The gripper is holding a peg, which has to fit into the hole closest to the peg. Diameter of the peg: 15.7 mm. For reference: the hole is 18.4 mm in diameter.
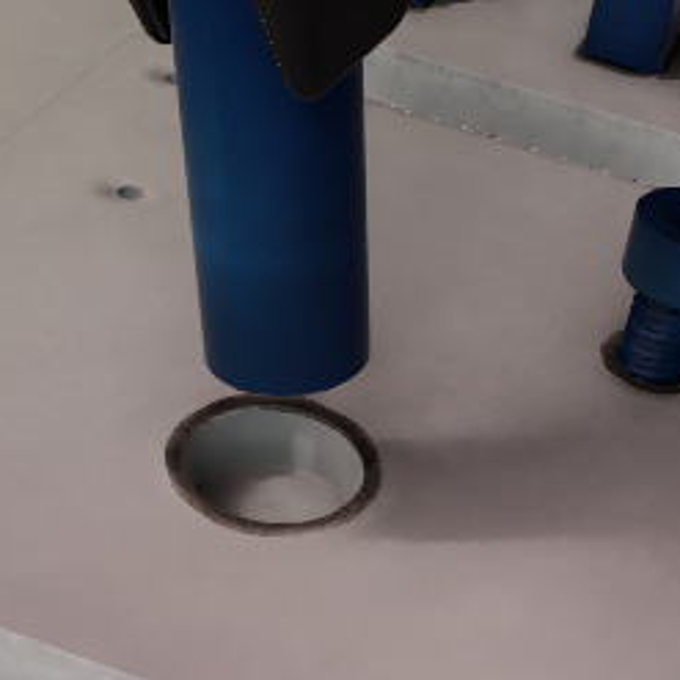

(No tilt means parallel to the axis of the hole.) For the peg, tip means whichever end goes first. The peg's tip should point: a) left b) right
a
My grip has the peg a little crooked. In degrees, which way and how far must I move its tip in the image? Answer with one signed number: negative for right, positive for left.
8°
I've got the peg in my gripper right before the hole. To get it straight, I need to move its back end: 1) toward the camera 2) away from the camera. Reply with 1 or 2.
1
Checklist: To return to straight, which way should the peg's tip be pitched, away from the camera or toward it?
The tip should be pitched 6° away from the camera.
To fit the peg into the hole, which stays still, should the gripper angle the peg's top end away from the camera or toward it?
Angle the top end 6 degrees toward the camera.
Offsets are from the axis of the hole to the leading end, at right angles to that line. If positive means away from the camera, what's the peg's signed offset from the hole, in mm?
-3 mm
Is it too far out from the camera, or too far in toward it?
Too far in toward the camera, 3 mm.
